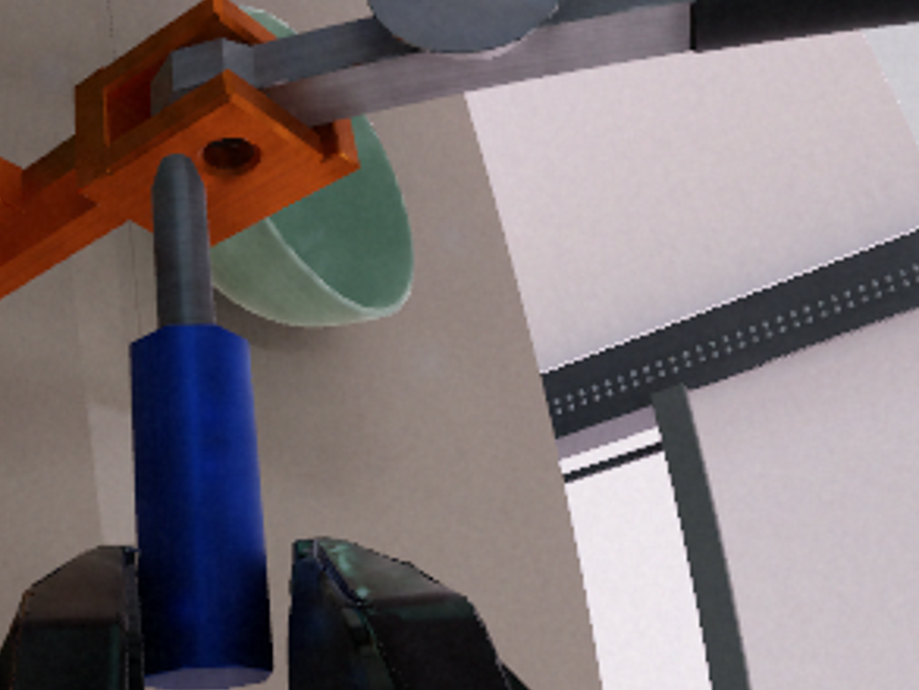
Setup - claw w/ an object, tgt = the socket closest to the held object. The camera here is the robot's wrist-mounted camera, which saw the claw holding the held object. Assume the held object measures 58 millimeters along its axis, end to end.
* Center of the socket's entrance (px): (228,157)
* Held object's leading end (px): (176,161)
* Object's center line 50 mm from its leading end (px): (202,593)
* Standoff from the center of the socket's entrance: 6.9 mm
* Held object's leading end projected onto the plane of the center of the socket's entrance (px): (172,115)
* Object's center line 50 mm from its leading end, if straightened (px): (211,593)
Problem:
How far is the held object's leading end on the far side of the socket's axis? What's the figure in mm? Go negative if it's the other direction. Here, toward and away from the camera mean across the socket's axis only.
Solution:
-9.3
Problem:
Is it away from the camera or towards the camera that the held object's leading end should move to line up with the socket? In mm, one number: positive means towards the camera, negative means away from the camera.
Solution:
-9.3
